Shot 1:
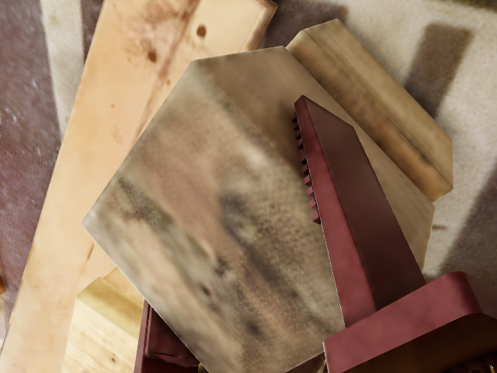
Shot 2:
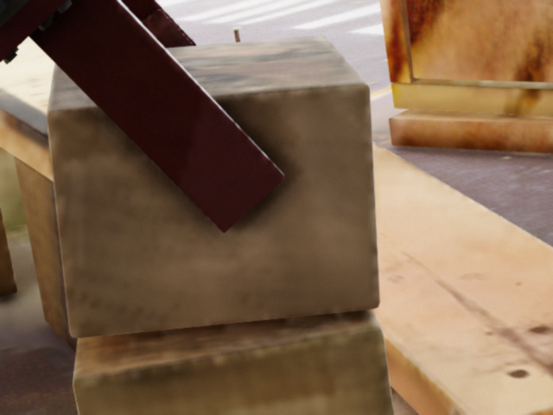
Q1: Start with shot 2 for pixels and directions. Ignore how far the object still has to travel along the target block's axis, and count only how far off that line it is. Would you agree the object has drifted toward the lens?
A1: No

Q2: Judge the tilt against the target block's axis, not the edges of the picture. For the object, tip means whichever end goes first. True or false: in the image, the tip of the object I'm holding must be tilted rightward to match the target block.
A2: True

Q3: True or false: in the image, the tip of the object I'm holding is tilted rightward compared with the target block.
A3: False
